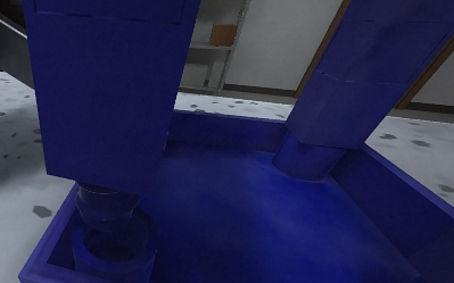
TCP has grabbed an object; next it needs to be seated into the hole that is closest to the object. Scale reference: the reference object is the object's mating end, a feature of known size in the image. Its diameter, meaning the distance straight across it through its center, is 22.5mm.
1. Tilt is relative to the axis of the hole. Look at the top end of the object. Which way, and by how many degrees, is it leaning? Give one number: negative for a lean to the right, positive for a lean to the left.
-3°
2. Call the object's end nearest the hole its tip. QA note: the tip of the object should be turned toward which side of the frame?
Right
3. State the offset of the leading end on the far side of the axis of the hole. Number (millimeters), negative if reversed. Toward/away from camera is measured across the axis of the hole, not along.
8.0
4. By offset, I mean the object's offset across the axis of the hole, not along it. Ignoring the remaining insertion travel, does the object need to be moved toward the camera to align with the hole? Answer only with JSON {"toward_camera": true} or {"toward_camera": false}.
{"toward_camera": true}
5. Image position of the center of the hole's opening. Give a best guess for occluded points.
(114, 231)
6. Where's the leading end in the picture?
(106, 211)
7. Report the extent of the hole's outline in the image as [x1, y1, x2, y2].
[81, 207, 148, 262]
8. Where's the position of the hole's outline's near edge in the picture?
(114, 262)
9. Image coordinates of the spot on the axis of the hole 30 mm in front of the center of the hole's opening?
(118, 165)
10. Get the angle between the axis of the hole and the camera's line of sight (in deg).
38
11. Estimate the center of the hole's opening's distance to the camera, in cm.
8.4 cm
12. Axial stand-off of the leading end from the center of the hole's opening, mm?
2.4 mm
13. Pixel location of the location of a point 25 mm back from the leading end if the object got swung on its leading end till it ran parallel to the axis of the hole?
(106, 158)
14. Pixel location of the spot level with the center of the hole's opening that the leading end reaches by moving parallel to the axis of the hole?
(106, 215)
